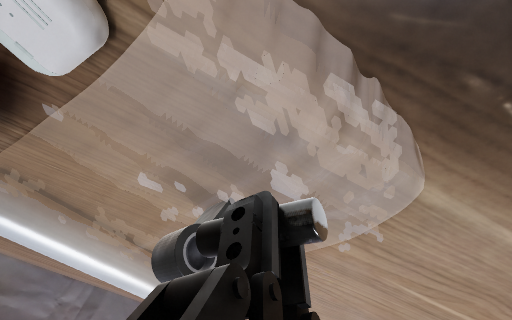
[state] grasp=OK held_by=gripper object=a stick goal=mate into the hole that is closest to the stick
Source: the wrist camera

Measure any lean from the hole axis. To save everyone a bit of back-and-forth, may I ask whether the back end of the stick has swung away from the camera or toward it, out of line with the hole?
Away
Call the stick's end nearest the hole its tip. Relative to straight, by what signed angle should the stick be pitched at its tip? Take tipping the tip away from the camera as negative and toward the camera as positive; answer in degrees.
-13.8°
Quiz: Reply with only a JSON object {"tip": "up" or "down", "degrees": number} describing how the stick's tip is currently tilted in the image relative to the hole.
{"tip": "up", "degrees": 5.0}
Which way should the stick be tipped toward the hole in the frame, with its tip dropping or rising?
dropping
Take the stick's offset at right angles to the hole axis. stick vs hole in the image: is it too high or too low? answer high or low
high
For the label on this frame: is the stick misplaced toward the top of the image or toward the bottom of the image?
Top
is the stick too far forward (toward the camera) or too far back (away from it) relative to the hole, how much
too far forward, 8.6 mm
